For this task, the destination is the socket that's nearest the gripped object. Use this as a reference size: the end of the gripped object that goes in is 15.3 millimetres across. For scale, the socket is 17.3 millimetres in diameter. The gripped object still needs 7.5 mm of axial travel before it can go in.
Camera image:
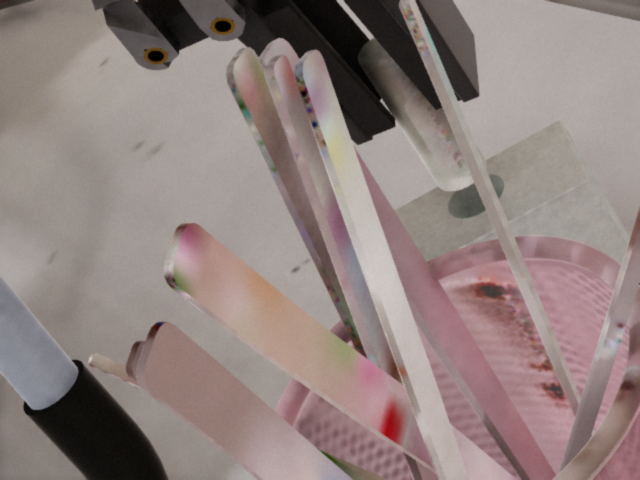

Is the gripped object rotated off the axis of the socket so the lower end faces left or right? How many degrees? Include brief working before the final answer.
Lower end at [464, 177]
30 mm back along its center line: [414, 94]
If it were straight, that would be at [413, 97]
The difference has a component of 2.8 px right
At about 3.77 px/mm, that's 2.8 / 3.77 = 0.7 mm
Its back end leans asin(0.7 / 30) = 1° that way, so its lower end points left
Answer: left, 1°

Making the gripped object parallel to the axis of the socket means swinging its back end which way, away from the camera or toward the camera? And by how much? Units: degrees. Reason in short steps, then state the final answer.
Lower end at [464, 177]
30 mm back along its center line: [414, 94]
If it were straight, that would be at [413, 97]
The difference has a component of 2.0 px away from the camera
At about 1.86 px/mm, that's 2.0 / 1.86 = 1.1 mm
Its back end leans asin(1.1 / 30) = 2° that way, so its lower end points toward the camera
Answer: toward, 2°

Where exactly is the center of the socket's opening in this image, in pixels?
[476, 196]

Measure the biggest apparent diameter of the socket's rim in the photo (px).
63 px

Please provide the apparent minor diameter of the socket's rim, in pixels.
34 px

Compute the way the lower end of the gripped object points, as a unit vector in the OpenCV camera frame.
[0.48, 0.72, 0.50]

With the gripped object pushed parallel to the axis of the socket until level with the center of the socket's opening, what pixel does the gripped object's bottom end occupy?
[476, 196]
